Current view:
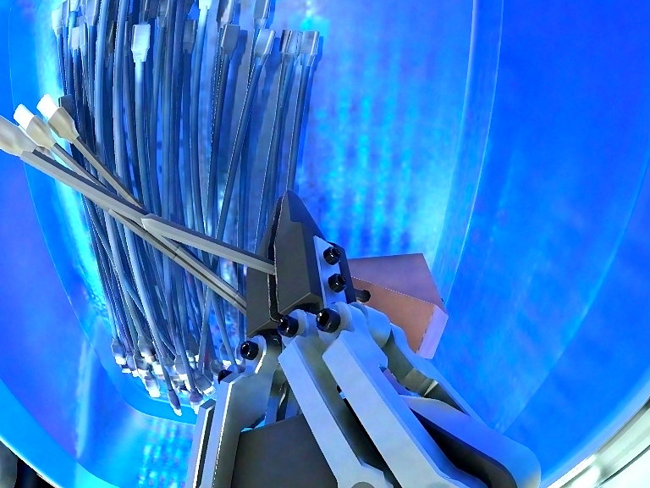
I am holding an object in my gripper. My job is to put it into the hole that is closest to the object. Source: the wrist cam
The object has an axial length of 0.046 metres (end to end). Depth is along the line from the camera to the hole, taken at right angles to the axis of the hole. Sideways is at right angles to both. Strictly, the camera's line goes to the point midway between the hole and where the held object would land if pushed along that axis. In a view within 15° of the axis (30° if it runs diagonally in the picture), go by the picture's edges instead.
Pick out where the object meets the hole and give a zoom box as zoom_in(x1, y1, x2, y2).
zoom_in(300, 240, 400, 340)
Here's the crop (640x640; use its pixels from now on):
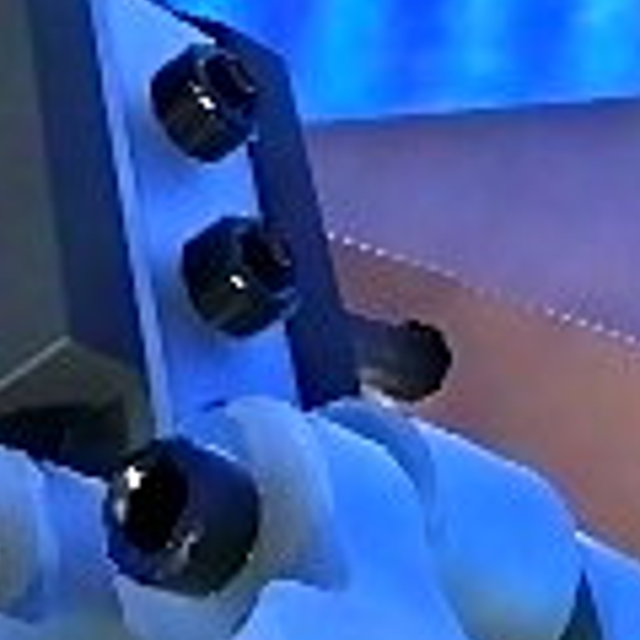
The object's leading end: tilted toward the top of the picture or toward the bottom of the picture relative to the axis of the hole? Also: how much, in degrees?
Hard to tell from this view: somewhere between 16° up and 25° down. I'd look again from closer, or from another side.
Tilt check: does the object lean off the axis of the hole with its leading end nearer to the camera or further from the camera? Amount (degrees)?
Unclear from this view: somewhere between 41° nearer and 3° further. A closer look or another angle would help.
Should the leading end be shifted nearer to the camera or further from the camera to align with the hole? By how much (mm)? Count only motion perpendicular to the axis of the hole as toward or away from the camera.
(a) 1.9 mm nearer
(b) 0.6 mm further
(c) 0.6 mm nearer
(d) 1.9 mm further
a
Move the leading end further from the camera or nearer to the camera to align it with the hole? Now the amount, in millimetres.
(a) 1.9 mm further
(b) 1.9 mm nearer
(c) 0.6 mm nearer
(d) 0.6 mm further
b
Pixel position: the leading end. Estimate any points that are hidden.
[381, 356]
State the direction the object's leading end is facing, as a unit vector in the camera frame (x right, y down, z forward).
[0.66, 0.30, 0.69]
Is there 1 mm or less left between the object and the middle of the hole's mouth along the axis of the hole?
yes
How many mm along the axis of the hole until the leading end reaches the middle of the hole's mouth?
0.3 mm
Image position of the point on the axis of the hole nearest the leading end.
[409, 360]
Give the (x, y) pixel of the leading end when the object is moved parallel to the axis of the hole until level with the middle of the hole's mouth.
[383, 357]
